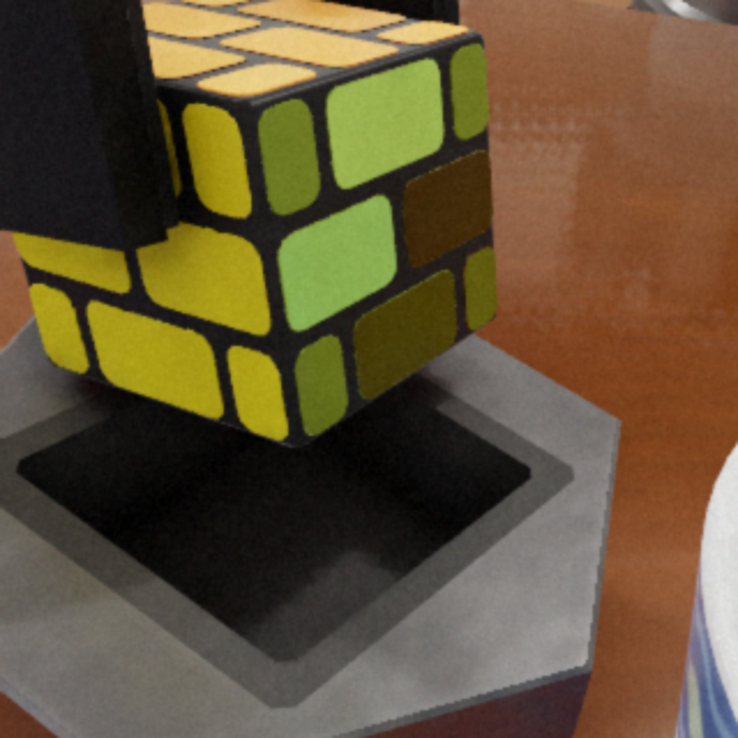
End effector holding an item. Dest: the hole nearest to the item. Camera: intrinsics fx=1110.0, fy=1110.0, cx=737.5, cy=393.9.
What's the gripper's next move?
Swing the item's back end 9° right and 10° towards the camera, pivoting on its leading end. Turn it 5° clockwise, as seen from its back end. Shift the item 1.5 mm right and 25.3 mm towards the camera. Then guide it straight in.
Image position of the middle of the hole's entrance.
(294, 469)
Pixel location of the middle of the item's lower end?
(288, 341)
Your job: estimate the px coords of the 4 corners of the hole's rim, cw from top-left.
(6, 466), (300, 325), (538, 472), (285, 669)
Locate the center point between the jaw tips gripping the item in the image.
(257, 179)
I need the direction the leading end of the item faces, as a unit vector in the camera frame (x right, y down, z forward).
[-0.07, 0.86, 0.50]
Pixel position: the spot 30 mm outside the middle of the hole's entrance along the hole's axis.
(299, 320)
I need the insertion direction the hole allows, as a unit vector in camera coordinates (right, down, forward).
[-0.26, 0.77, 0.58]
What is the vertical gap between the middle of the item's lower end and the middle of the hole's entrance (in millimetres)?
7.0 mm
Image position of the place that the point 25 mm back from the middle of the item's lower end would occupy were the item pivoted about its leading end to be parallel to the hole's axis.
(292, 218)
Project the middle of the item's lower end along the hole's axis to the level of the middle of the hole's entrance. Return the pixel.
(287, 373)
